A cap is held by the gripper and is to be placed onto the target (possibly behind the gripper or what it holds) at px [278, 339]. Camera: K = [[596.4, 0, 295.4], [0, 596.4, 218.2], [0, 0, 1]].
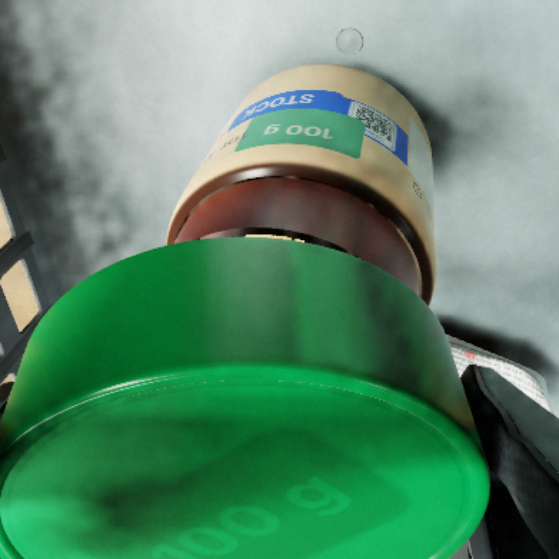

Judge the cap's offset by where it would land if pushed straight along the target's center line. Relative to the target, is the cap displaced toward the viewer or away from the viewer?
Toward the viewer

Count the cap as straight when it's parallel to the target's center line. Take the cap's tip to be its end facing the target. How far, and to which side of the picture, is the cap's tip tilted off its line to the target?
14° to the left

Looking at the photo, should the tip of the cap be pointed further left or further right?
It should be pointed further right.
